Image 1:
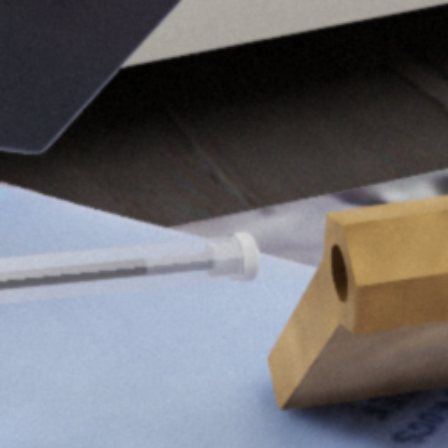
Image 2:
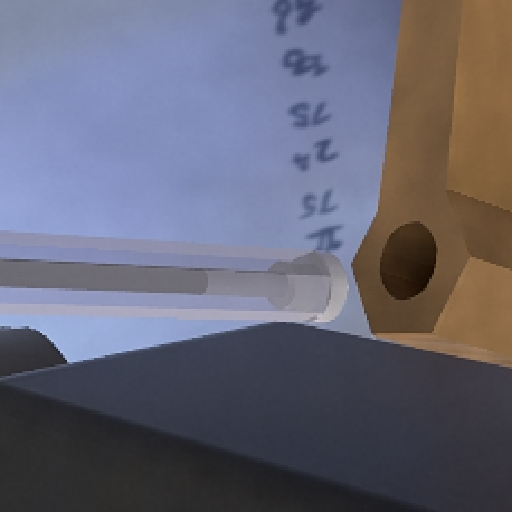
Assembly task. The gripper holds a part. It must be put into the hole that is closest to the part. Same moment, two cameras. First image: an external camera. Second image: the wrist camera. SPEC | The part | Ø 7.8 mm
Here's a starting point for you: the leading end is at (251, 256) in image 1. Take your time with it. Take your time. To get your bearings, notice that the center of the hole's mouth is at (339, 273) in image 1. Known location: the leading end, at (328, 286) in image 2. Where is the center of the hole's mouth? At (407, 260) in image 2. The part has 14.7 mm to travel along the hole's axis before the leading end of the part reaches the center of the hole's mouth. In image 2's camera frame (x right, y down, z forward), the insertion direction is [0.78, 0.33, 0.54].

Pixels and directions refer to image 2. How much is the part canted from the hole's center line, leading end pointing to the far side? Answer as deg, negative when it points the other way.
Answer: 2
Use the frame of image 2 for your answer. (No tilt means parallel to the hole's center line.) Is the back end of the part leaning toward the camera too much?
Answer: Yes
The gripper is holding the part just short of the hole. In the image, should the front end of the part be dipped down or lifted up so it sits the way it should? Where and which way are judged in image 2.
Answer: down
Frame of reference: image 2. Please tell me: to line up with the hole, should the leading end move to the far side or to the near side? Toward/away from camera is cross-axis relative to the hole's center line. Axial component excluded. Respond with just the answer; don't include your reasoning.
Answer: Far side
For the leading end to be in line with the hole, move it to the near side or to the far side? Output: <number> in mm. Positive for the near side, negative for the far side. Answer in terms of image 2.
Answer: -4.3
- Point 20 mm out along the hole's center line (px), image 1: (216, 291)
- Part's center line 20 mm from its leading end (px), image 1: (131, 268)
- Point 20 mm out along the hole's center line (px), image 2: (283, 221)
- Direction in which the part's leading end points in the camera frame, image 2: [0.79, 0.16, 0.59]
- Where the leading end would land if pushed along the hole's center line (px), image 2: (420, 313)
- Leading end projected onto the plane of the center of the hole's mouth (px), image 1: (343, 243)
